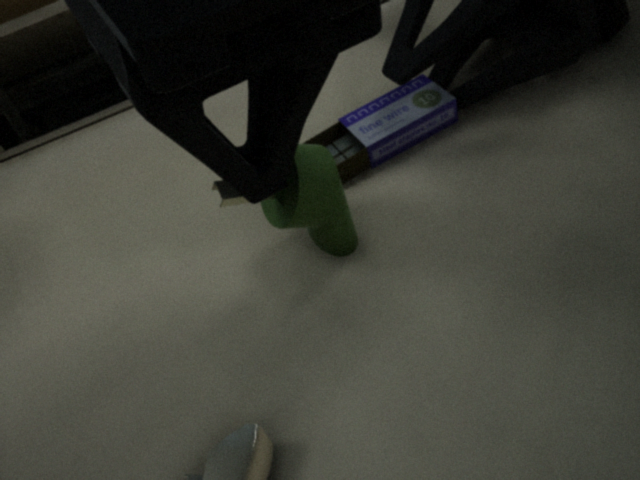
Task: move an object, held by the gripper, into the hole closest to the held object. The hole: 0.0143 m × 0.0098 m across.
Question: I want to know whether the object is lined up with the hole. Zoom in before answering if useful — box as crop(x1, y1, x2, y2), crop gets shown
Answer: crop(180, 110, 320, 250)
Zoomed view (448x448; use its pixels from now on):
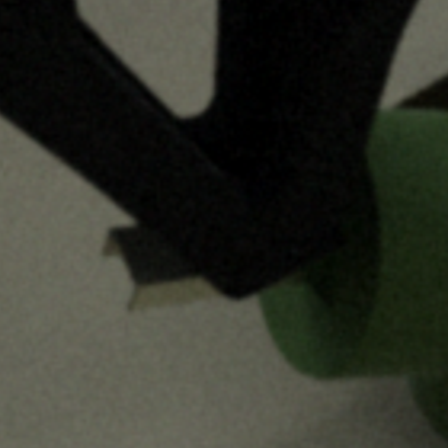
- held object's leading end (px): x=305, y=242
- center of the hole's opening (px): x=313, y=243
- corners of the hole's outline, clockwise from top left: x=299, y=180, x=347, y=240, x=327, y=308, x=280, y=247
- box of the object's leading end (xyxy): [285, 203, 326, 281]
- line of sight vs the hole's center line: 61°
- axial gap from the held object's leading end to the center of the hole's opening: 3 mm
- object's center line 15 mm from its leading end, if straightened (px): x=194, y=242
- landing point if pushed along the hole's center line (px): x=324, y=242

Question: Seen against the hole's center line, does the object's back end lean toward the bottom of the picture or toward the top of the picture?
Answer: down

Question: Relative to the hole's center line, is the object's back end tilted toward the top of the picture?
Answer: no

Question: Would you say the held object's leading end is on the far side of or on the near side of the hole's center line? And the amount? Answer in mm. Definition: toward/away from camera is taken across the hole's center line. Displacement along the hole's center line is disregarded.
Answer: 3 mm to the near side

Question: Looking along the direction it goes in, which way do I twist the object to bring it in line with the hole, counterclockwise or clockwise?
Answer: Twist it 17° counterclockwise.

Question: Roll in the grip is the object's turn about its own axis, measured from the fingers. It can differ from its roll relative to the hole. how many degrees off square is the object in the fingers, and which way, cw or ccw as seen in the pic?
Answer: 14° cw
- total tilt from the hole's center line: 7°
